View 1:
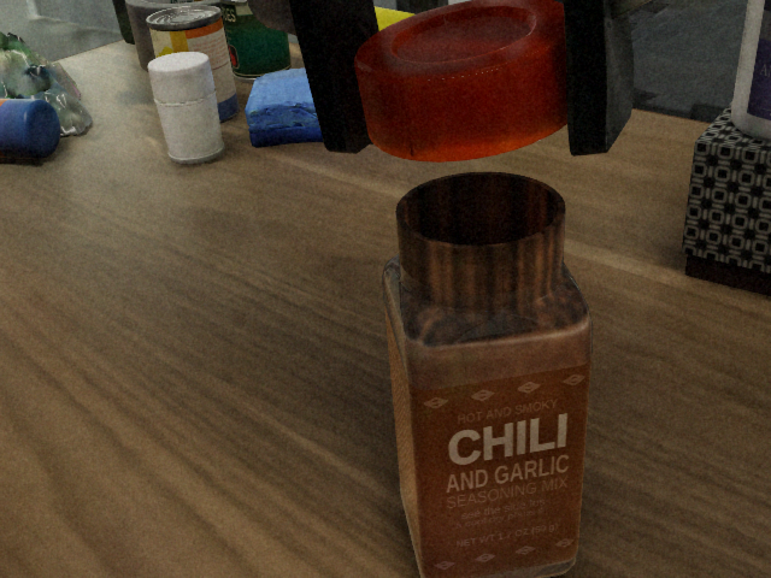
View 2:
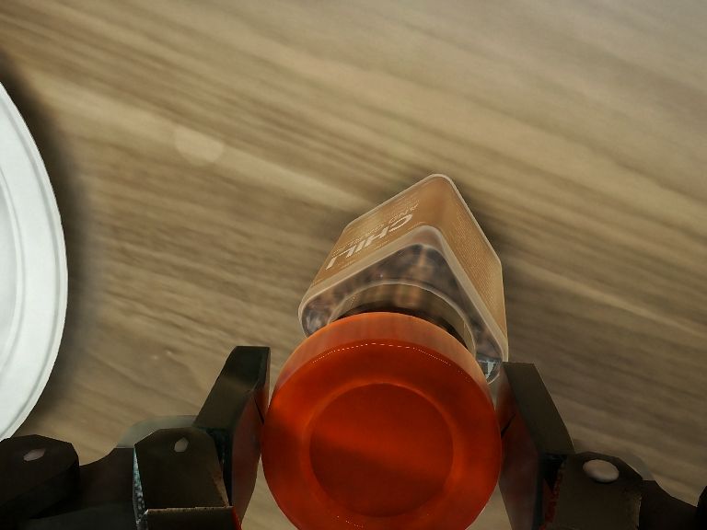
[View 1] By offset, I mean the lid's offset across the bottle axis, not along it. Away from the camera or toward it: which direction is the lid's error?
Toward the camera.
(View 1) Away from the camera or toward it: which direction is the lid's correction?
Away from the camera.
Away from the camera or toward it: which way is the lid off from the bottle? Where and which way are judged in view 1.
toward
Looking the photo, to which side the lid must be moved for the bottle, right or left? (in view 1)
Right
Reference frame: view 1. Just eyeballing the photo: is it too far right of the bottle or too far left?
It's too far left.
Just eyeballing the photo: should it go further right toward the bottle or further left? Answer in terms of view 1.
It should go further right.
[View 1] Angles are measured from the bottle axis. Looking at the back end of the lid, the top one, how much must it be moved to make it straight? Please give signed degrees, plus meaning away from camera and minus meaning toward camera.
+2.7°
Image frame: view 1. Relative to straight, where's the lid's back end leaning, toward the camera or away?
It's leaning toward the camera.
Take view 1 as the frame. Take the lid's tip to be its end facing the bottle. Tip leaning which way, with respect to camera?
Away from the camera.
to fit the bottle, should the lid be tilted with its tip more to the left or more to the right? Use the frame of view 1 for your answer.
left
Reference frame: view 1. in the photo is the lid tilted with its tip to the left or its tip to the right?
right
